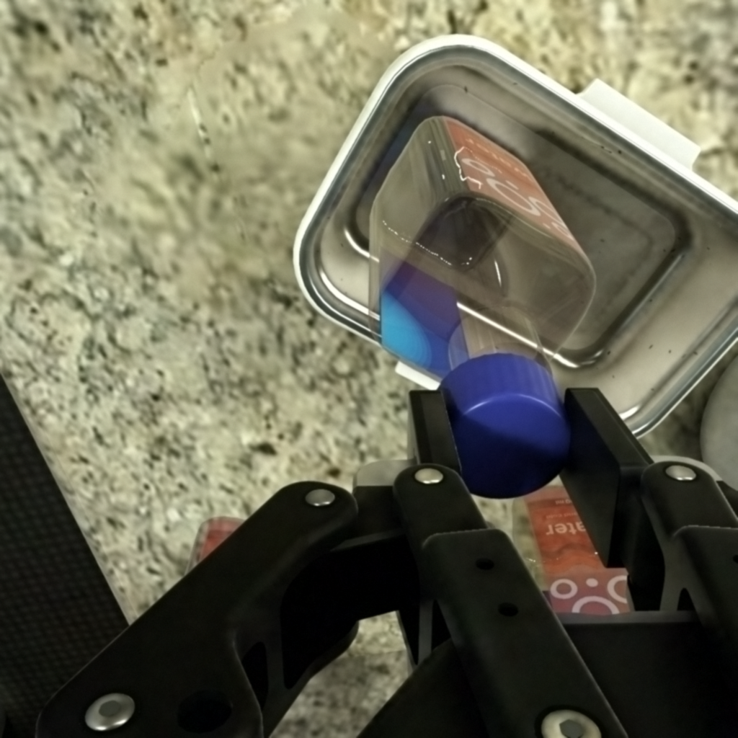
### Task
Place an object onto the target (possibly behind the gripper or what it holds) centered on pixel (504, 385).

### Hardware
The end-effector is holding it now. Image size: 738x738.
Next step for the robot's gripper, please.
Swing the object's rear end 2 degrees toward the viewer, pivoting on its leading end. Move the object 4 mm to the right and 5 mm away from the viewer. Then slide it straight on.
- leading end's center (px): (495, 408)
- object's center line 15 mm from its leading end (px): (505, 446)
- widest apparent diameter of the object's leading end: 130 px
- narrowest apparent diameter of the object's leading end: 104 px
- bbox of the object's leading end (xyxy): [430, 352, 560, 459]
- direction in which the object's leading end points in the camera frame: [-0.01, -0.52, 0.85]
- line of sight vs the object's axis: 36 degrees
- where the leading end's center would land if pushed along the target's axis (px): (486, 372)
